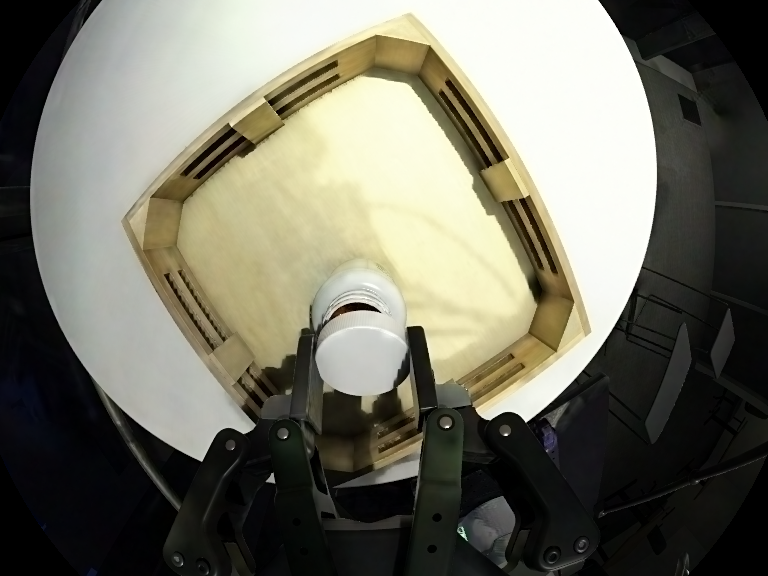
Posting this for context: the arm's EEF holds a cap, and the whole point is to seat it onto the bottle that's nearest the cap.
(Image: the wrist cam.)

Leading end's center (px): (363, 348)
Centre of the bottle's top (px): (357, 333)
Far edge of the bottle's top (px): (356, 364)
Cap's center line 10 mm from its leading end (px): (363, 364)
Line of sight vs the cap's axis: 42 degrees
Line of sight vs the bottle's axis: 21 degrees
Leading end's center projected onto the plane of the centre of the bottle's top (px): (363, 333)

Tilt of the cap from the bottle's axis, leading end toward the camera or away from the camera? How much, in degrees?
18 degrees toward

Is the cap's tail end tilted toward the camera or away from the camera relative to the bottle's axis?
Away
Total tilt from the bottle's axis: 18 degrees
